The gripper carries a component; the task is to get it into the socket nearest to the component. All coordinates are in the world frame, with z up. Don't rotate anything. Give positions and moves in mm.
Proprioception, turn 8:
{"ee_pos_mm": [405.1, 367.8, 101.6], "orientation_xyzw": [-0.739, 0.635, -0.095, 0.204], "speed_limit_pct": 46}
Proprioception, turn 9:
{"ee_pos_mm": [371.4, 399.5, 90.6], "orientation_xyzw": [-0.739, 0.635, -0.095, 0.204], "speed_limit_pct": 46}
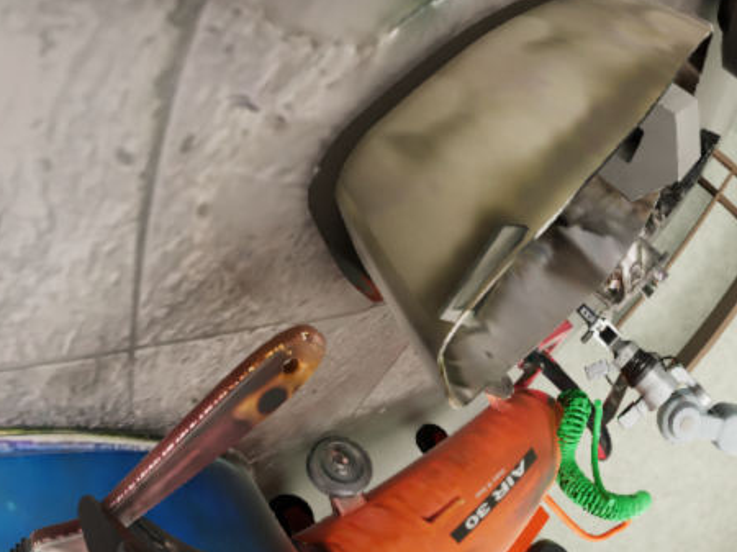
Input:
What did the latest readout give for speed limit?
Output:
46%
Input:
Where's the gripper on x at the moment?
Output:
371.4
